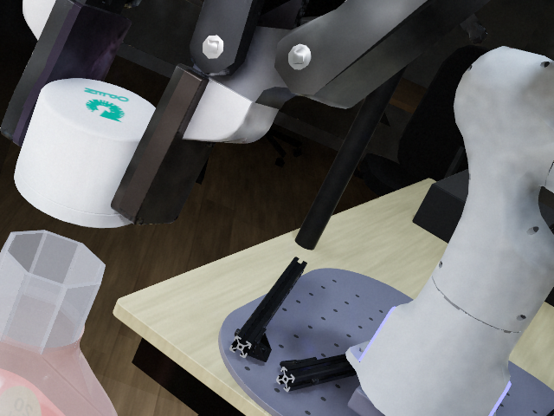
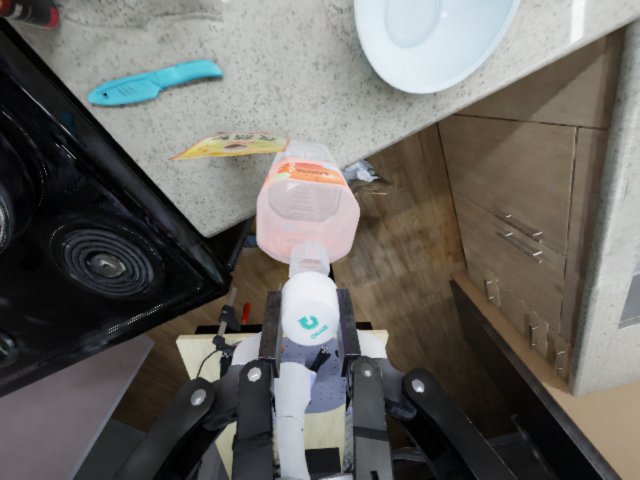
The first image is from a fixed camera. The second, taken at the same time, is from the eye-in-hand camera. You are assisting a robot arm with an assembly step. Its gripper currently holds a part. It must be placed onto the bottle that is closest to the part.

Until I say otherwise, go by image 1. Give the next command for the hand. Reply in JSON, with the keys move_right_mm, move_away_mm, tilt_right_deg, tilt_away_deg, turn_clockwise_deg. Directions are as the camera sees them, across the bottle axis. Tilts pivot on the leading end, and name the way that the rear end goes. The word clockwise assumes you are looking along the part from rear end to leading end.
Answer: {"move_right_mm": -0.3, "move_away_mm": 0.1, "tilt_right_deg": 5, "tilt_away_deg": 7, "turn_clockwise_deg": 0}
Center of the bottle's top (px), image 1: [55, 257]
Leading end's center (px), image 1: [82, 189]
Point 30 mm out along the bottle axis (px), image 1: [94, 155]
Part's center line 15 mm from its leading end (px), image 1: [97, 137]
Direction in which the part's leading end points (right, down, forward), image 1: [-0.34, 0.82, 0.46]
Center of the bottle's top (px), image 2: [309, 273]
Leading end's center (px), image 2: [309, 295]
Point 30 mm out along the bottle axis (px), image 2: [310, 308]
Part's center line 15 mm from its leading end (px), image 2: [310, 312]
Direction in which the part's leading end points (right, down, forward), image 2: [-0.06, -0.38, 0.92]
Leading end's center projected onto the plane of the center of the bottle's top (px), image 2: [309, 273]
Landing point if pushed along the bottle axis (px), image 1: [56, 258]
